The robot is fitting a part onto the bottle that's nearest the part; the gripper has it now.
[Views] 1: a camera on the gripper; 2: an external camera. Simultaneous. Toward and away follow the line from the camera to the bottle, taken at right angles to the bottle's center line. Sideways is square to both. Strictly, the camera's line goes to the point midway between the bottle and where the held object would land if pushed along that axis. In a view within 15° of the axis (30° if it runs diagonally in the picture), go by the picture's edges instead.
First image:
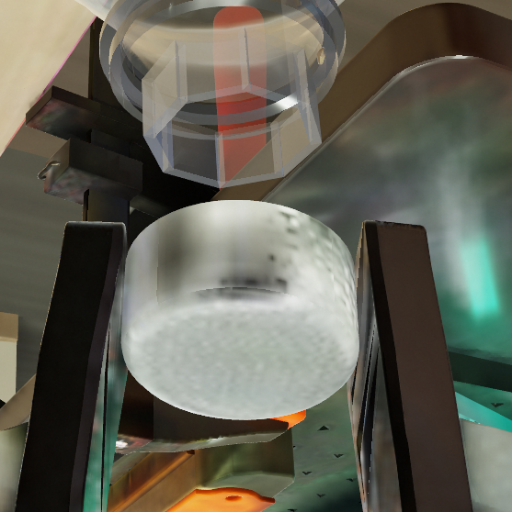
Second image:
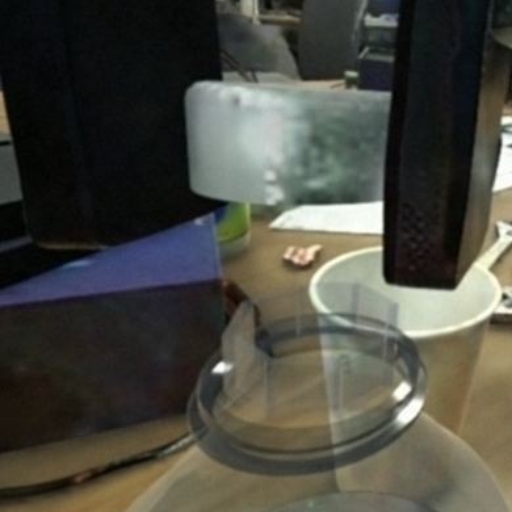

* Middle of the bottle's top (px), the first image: (233, 139)
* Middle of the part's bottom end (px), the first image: (239, 275)
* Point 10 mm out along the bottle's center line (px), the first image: (237, 211)
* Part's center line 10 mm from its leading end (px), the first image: (238, 350)
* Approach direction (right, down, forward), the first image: [-0.04, -0.89, 0.46]
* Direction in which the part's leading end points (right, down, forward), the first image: [0.03, -0.82, 0.58]
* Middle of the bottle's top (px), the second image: (317, 318)
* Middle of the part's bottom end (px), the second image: (317, 184)
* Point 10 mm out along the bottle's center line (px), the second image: (319, 247)
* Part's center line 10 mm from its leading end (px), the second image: (317, 100)
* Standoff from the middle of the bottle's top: 18 mm
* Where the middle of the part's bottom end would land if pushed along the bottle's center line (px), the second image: (315, 318)
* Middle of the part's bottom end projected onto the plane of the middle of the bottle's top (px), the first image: (230, 140)
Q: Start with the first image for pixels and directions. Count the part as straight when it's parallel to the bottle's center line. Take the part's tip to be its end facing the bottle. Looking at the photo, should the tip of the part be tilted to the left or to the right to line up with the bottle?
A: To the left.
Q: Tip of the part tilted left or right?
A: Right
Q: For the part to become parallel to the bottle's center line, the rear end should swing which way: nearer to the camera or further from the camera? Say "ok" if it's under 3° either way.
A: Further
